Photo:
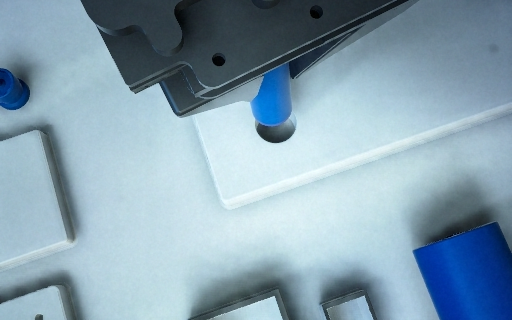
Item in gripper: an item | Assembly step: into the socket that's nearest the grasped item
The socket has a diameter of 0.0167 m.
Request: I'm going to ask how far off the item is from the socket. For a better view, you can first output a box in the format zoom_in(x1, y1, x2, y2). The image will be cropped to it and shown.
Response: zoom_in(240, 50, 340, 150)
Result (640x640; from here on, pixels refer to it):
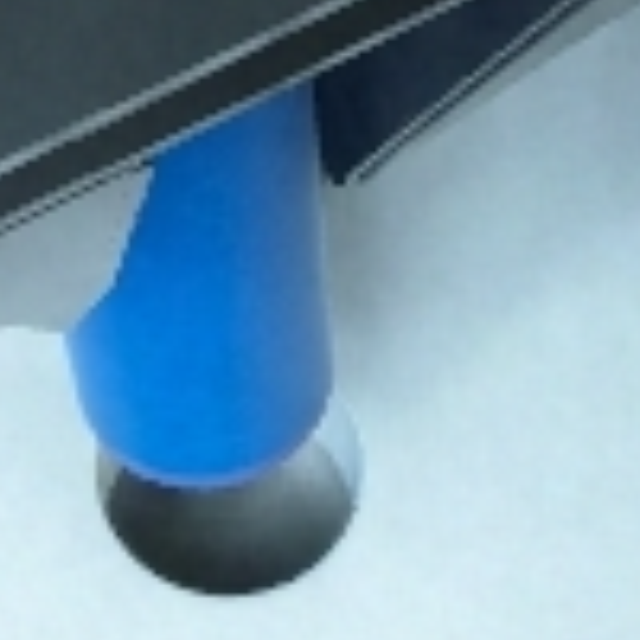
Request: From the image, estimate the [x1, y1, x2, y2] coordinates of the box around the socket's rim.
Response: [97, 340, 361, 593]
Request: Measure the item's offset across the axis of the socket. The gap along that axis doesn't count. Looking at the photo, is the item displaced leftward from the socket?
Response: Yes
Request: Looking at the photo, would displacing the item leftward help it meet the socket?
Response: No
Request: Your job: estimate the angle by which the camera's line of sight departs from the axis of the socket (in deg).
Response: 17 deg
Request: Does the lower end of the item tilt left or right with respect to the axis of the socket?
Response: right
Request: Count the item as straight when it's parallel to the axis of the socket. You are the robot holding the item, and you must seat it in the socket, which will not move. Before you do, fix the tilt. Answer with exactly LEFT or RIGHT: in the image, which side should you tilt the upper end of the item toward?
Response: RIGHT
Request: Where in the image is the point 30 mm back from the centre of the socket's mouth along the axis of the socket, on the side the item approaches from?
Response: x=226, y=311
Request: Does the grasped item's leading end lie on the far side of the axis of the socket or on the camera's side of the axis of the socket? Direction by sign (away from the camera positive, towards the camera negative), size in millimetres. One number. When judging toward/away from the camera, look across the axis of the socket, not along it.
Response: 3.7
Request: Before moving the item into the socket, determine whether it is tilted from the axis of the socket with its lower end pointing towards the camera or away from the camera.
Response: towards
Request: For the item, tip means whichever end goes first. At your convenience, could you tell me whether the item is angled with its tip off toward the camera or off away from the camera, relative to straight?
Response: Toward
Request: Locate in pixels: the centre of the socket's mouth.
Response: x=229, y=466
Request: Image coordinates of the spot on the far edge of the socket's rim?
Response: x=225, y=340
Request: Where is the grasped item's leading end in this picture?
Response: x=204, y=372
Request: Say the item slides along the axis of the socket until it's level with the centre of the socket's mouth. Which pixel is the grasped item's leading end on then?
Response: x=206, y=411
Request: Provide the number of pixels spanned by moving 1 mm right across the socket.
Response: 15.7
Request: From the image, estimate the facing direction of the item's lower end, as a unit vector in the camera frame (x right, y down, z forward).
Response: [0.09, 0.34, 0.94]
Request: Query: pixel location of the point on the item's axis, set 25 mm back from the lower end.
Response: x=174, y=180
